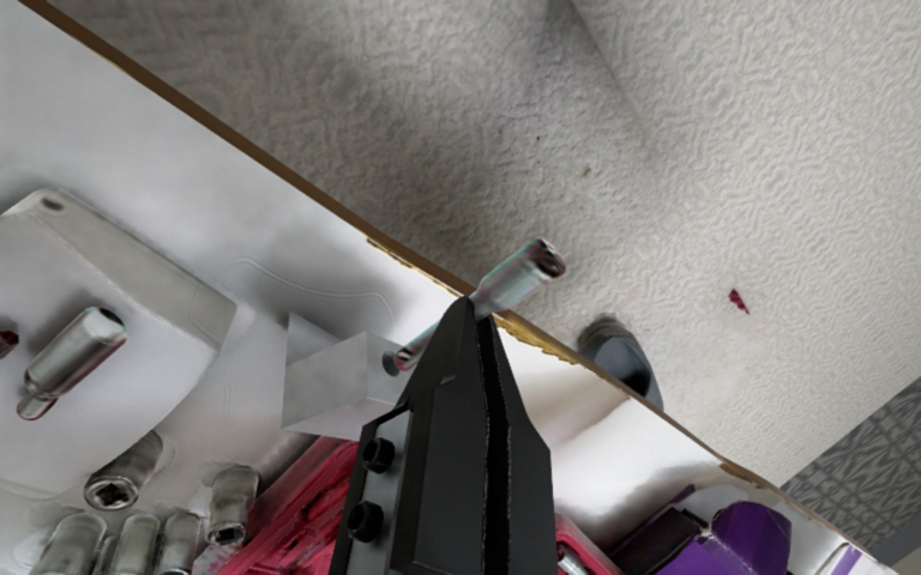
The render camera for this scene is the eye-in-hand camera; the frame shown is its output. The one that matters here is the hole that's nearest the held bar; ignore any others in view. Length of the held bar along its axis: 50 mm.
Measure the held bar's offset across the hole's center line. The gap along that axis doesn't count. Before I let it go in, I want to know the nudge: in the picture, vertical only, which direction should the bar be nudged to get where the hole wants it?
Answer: Up
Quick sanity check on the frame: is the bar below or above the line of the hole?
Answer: Below
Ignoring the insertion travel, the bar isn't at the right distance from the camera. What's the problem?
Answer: It's too close to the camera.
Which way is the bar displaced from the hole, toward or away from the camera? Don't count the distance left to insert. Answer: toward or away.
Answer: toward
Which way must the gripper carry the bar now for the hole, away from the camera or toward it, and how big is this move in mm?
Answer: Away from the camera, 4 mm.
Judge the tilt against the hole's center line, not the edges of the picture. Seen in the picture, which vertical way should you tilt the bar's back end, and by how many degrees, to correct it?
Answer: Down, 11°
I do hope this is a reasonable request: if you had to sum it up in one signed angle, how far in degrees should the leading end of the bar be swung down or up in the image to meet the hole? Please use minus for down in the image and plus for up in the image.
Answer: +11°
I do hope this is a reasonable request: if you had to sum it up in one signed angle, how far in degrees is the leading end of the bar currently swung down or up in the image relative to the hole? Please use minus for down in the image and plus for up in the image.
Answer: -11°
